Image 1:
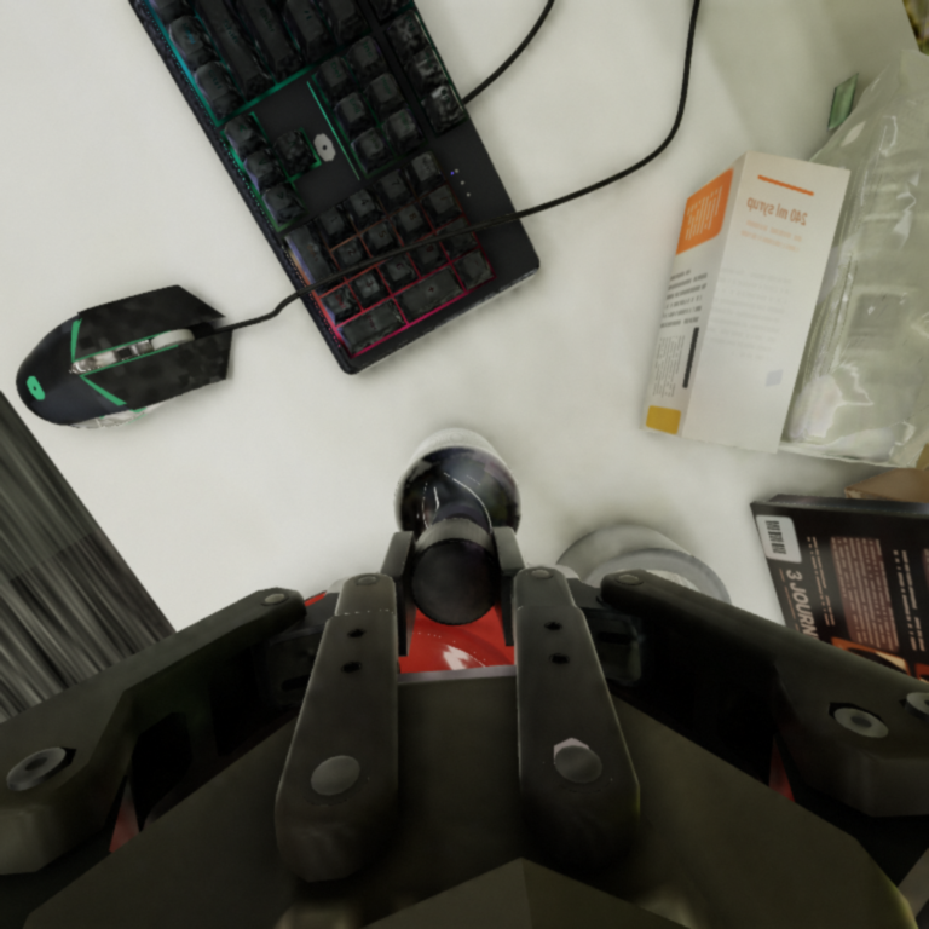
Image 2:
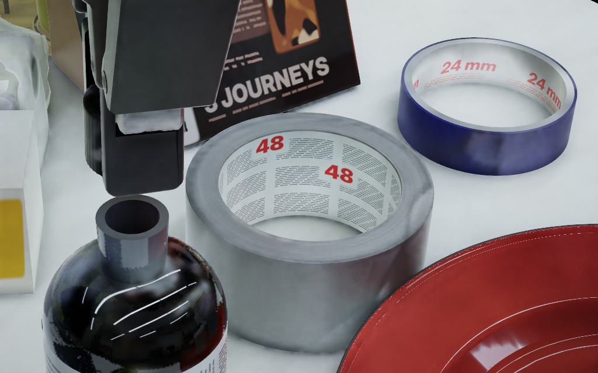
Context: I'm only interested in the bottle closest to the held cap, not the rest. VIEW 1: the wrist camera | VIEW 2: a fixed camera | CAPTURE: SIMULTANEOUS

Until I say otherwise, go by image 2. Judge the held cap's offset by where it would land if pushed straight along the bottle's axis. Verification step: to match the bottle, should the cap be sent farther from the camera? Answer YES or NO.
YES
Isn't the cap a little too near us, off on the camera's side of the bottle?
Yes
